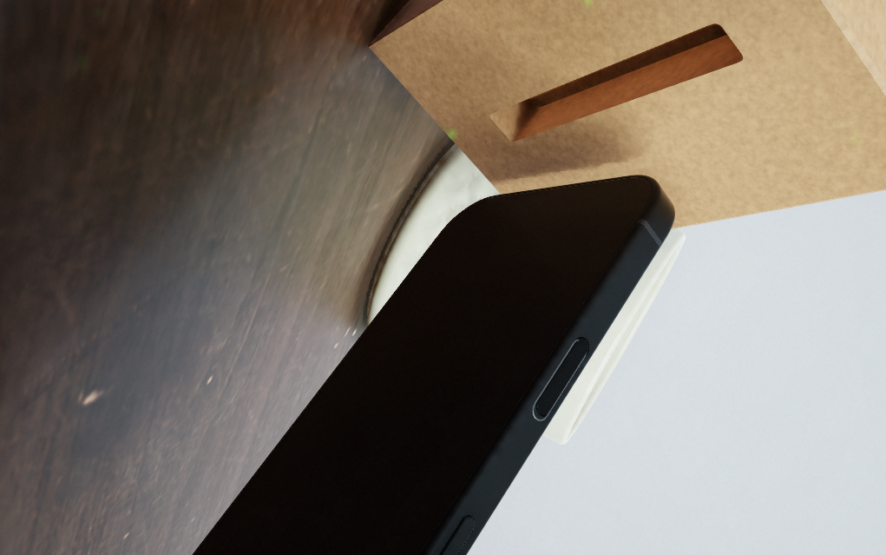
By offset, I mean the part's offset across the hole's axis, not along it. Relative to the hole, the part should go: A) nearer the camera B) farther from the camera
A
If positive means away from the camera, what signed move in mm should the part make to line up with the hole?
-27.2 mm
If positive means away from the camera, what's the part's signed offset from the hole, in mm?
+27.2 mm
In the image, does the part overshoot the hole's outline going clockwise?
Yes.
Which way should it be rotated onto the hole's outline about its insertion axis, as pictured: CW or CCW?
CCW
